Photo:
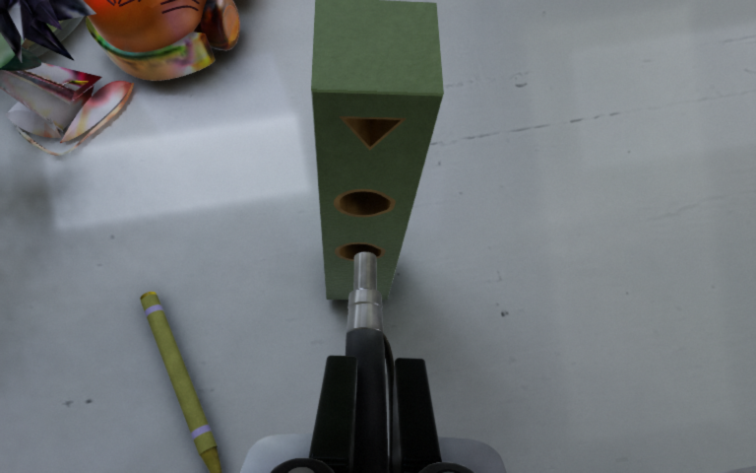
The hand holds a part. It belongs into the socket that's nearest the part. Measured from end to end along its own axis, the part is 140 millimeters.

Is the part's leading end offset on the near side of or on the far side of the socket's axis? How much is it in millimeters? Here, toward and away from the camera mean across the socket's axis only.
10.8 mm to the near side
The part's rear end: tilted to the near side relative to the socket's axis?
Yes
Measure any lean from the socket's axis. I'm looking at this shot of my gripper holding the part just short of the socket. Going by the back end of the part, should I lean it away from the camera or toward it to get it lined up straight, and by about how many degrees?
Away from the camera, 3°
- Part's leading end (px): (365,256)
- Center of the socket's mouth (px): (364,203)
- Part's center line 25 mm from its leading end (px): (365,345)
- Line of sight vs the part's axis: 65 degrees
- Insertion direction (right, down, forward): [-0.01, -0.91, 0.41]
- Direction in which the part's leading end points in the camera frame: [-0.01, -0.89, 0.46]
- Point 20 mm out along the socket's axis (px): (365,264)
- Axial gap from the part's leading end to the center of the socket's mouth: 21.9 mm
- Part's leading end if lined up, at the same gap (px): (365,269)
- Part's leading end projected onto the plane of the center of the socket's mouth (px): (365,186)
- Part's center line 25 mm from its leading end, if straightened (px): (365,346)
